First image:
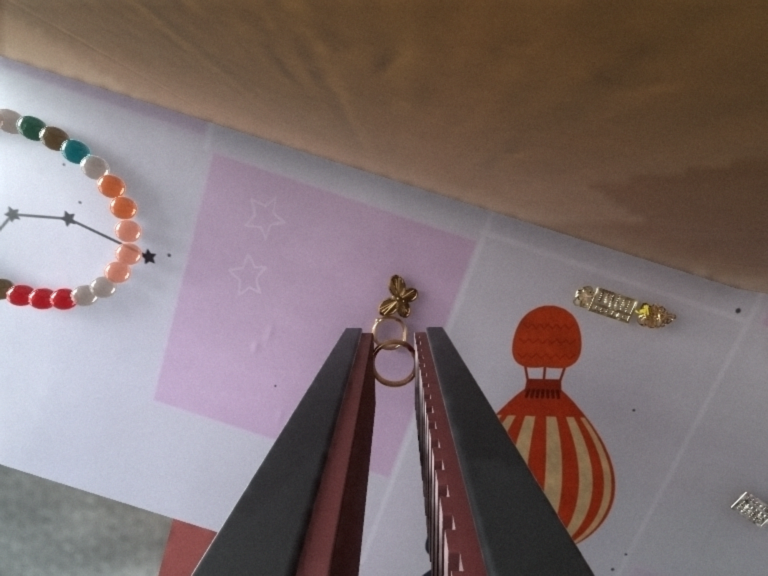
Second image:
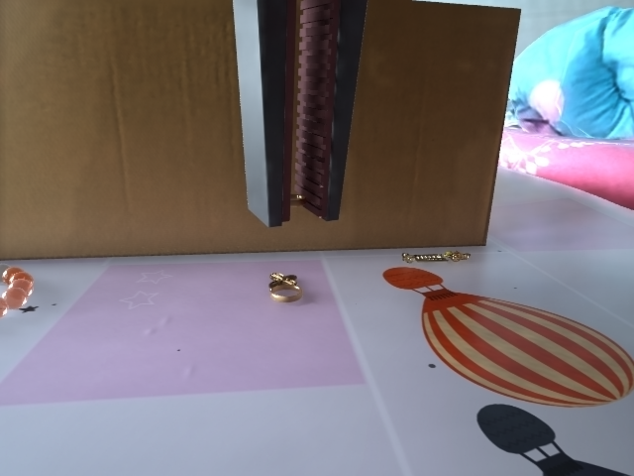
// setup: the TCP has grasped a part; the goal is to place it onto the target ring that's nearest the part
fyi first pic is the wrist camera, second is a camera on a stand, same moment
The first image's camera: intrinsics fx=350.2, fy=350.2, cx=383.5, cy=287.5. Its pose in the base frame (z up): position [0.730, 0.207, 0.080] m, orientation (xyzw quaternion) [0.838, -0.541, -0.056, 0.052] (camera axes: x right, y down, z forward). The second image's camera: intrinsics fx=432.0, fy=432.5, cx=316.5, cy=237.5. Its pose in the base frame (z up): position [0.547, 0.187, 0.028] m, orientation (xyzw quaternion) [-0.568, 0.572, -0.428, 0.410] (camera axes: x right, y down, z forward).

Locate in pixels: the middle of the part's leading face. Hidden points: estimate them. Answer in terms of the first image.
(395, 361)

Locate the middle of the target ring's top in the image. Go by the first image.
(388, 333)

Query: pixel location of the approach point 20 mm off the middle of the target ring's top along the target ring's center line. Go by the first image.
(386, 351)

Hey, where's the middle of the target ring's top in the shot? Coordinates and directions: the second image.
(285, 290)

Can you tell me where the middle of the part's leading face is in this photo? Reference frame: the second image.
(289, 203)

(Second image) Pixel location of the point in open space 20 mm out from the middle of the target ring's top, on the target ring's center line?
(285, 240)

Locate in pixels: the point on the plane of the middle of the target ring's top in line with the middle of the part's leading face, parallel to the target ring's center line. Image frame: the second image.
(290, 287)

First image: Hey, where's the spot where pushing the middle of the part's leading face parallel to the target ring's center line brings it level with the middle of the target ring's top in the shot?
(396, 327)

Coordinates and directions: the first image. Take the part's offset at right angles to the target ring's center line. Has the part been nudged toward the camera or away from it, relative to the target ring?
Toward it

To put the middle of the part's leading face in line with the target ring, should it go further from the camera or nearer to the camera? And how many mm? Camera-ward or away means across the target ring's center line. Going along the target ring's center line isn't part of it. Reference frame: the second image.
nearer, 2.9 mm

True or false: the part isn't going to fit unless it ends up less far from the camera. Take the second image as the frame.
True
